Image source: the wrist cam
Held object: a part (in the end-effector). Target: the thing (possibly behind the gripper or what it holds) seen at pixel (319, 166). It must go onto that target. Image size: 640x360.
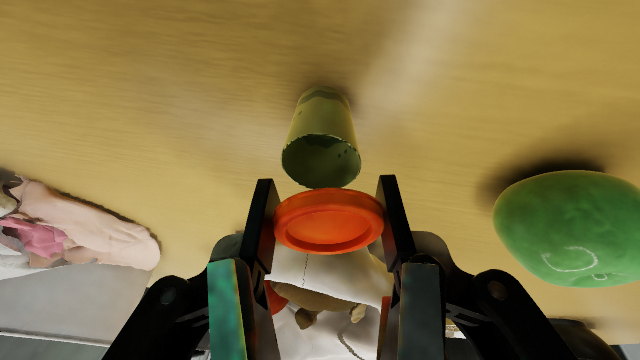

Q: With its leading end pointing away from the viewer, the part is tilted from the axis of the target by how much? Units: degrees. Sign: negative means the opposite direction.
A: 1
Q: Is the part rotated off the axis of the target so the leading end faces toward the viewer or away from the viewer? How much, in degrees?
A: 1° away
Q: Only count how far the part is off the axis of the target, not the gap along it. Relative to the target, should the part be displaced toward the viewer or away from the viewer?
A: Toward the viewer
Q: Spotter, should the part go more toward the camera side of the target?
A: Yes
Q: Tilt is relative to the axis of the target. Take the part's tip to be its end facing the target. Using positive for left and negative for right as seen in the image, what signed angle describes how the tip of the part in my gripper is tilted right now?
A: 8°
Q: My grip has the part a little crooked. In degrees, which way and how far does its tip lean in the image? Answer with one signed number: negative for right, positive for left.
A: 8°
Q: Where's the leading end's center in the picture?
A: [328, 219]
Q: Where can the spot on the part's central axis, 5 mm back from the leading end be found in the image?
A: [328, 229]
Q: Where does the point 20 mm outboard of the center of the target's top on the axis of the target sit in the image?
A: [314, 195]
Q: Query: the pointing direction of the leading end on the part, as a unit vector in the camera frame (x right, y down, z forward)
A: [-0.02, -0.77, 0.64]
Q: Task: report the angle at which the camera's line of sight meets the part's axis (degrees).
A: 60
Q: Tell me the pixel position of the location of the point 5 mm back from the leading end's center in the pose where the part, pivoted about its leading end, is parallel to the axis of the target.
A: [327, 229]
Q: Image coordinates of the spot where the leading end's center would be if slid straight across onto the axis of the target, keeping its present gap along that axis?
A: [311, 214]
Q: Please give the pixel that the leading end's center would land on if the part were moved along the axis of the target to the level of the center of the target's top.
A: [333, 170]
